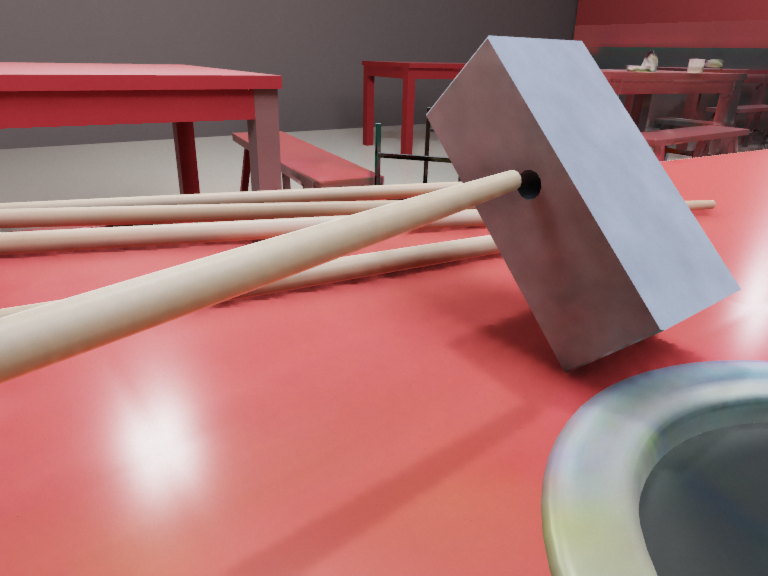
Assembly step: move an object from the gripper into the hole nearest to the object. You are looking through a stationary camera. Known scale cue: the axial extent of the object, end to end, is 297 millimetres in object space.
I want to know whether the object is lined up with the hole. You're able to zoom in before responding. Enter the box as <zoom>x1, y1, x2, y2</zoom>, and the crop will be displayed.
<zoom>370, 80, 560, 270</zoom>
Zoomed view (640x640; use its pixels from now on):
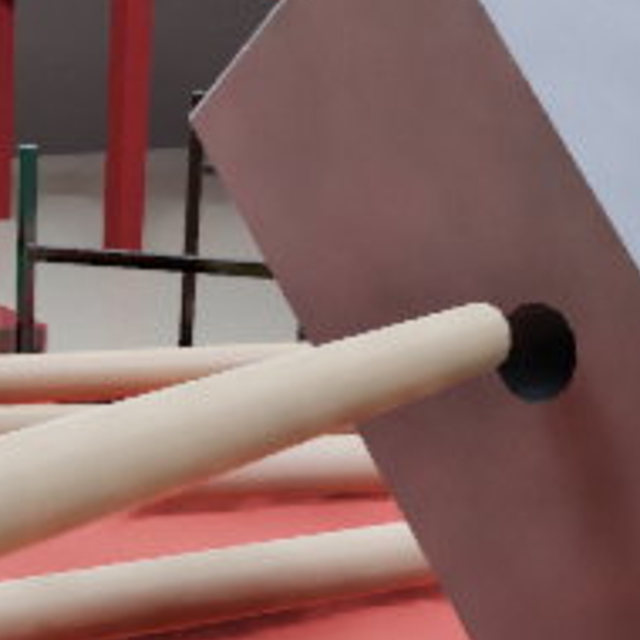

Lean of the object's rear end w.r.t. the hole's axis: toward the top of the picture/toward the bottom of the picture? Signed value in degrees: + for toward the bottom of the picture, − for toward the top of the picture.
6

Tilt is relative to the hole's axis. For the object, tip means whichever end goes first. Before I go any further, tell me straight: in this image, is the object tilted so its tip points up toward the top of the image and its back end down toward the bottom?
Yes

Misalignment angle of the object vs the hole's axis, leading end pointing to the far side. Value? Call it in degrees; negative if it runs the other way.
3

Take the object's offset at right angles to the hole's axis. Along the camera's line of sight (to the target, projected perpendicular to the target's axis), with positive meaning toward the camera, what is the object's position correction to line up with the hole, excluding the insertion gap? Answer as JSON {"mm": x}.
{"mm": -1.1}

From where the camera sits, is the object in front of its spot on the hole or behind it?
in front
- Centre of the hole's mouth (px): (535, 353)
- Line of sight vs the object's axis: 37 degrees
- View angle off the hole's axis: 38 degrees
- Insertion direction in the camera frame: [0.78, -0.22, 0.59]
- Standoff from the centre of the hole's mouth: 5.8 mm
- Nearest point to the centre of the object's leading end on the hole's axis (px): (476, 363)
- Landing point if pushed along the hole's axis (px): (545, 325)
